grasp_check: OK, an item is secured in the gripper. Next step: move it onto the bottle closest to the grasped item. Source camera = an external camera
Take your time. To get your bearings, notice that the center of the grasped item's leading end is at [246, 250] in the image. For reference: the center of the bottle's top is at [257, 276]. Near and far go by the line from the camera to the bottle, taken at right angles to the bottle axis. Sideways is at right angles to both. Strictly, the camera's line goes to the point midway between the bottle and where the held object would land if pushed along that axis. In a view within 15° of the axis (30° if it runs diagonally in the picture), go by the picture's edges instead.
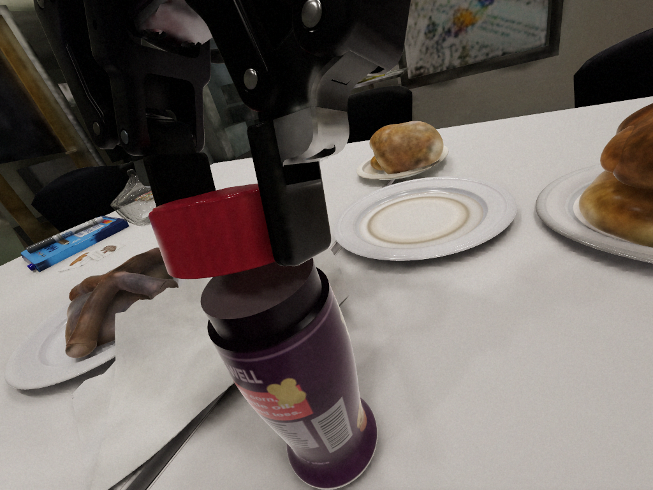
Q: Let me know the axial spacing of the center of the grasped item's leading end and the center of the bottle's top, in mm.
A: 11
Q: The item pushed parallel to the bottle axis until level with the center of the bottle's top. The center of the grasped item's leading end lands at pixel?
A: [257, 275]
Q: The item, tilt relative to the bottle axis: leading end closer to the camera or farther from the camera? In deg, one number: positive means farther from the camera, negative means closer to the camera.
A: -12
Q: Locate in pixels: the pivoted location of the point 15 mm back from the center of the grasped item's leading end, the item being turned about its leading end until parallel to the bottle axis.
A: [227, 211]
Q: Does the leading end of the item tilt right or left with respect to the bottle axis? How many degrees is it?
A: 10 deg left
